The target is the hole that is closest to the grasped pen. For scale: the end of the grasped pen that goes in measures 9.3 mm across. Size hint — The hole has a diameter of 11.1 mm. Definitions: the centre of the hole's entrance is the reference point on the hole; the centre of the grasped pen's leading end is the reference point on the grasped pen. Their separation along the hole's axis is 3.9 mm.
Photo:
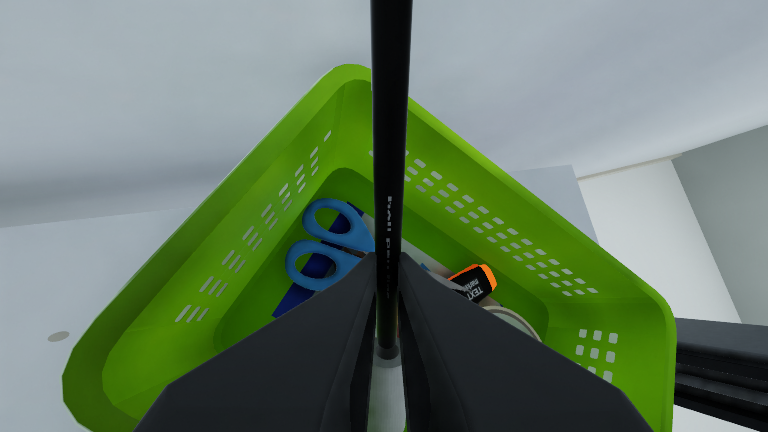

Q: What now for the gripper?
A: Tilt the grasped pen's tail end 17° away from the camera, pivoting on its leading end. Move the grasped pen 2.0 mm towards the camera. Then push it straight in.
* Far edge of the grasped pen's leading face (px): (387, 331)
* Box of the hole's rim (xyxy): [375, 341, 399, 359]
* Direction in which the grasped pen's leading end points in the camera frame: [0.00, 0.84, 0.54]
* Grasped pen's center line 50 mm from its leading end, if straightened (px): (390, 241)
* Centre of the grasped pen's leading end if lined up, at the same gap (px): (387, 343)
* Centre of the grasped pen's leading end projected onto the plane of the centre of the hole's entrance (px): (386, 347)
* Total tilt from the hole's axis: 17°
